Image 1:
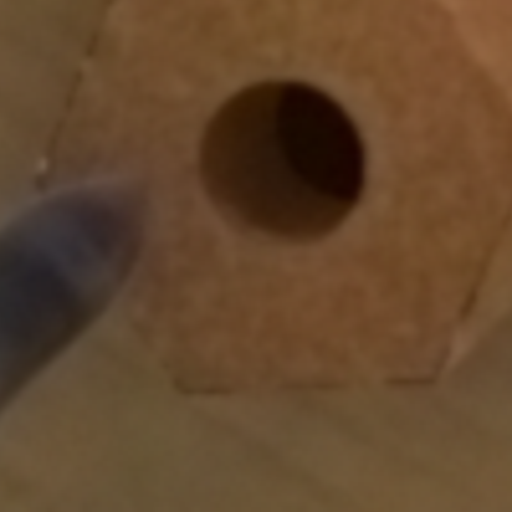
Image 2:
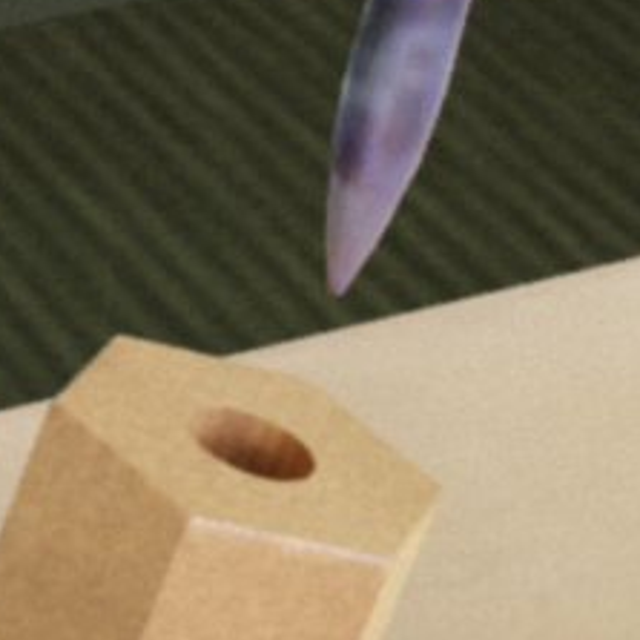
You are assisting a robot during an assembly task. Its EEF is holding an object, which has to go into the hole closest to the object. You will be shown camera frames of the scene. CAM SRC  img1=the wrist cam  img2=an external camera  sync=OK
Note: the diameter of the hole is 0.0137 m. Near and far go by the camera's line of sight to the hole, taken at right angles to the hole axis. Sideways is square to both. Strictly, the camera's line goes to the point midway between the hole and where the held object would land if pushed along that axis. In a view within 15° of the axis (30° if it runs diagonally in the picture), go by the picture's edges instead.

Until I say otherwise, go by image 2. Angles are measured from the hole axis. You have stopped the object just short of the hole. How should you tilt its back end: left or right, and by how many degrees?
Right, 6°

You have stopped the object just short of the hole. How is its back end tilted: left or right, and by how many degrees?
Left, 6°

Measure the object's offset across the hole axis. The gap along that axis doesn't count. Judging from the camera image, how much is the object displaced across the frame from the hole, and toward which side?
1.9 mm toward the right

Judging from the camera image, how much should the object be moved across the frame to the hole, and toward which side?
1.9 mm toward the left

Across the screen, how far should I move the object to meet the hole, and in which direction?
1.9 mm to the left

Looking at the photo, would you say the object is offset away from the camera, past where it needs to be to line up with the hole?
Yes

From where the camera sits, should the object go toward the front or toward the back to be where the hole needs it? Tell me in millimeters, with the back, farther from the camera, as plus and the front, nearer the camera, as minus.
-6.2 mm

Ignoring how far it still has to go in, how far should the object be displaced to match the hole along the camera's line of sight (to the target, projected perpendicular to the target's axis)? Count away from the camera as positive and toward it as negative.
-6.2 mm
